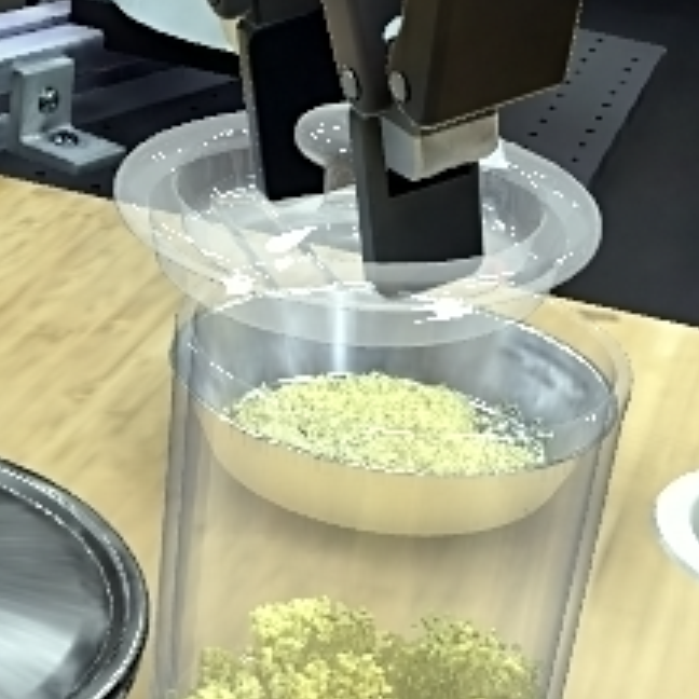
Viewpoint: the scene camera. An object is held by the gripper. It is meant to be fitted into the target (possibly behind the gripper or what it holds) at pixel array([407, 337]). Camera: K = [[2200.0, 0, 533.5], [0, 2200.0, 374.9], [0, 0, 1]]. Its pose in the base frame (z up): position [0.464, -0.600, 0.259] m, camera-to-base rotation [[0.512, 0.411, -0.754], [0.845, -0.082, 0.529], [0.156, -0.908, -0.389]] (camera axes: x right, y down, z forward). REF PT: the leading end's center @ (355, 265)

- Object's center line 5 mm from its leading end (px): (357, 241)
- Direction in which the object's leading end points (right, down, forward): [-0.11, 0.89, 0.43]
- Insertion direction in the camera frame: [-0.16, 0.91, 0.39]
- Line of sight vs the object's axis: 67°
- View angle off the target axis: 68°
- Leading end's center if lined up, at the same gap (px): (413, 293)
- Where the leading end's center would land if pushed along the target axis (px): (349, 309)

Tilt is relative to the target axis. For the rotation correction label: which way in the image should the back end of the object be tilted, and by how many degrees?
Right, 2°

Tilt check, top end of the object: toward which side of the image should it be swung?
Right

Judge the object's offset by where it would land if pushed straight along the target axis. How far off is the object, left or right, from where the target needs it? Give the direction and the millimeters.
11.6 mm left

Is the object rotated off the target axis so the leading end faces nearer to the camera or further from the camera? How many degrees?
Further, 3°

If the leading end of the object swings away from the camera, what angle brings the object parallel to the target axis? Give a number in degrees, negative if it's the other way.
-3

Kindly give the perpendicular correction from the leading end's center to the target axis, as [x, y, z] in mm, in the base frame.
[14.4, 5.0, 0.0]

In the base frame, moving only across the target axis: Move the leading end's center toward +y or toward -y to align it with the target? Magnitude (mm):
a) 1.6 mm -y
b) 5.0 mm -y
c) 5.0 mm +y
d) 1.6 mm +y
c

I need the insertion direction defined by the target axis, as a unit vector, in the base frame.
[0.00, 0.00, -1.00]

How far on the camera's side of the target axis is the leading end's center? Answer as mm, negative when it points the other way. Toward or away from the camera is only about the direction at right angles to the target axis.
-9.9
